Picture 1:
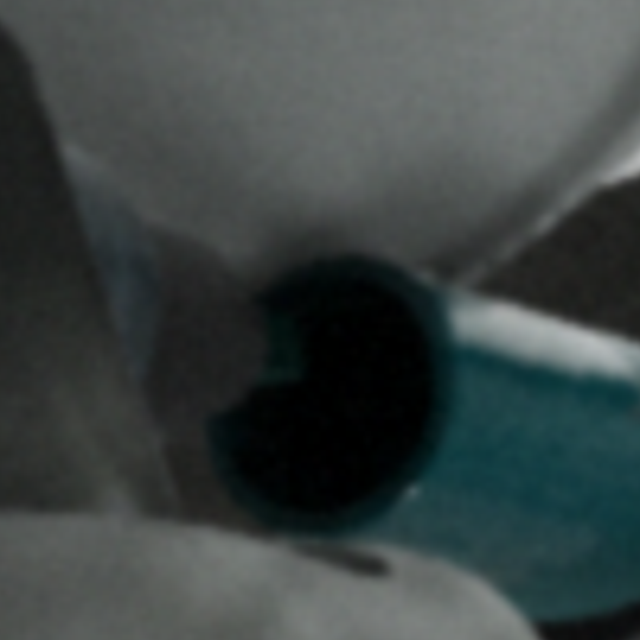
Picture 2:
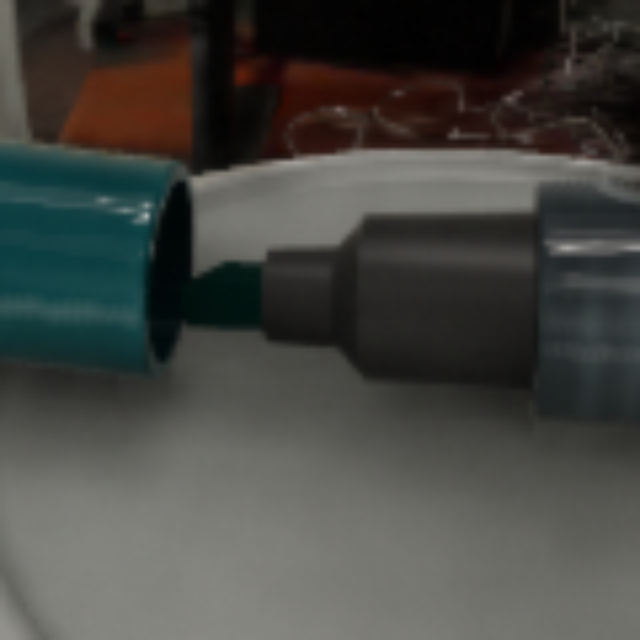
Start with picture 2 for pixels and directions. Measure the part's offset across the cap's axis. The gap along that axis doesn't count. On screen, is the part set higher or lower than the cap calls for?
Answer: lower
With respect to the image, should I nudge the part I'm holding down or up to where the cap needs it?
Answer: up
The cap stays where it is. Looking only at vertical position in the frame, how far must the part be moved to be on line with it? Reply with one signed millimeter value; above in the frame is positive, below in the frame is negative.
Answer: +1.8 mm
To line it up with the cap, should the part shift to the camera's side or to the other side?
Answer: the camera's side
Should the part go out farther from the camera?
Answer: No
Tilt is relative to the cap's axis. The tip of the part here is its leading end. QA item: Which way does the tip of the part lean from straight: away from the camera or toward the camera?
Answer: The tip leans 5° away from the camera.
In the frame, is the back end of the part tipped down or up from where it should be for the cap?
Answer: up
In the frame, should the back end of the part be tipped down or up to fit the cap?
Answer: down
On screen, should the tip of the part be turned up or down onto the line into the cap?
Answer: up
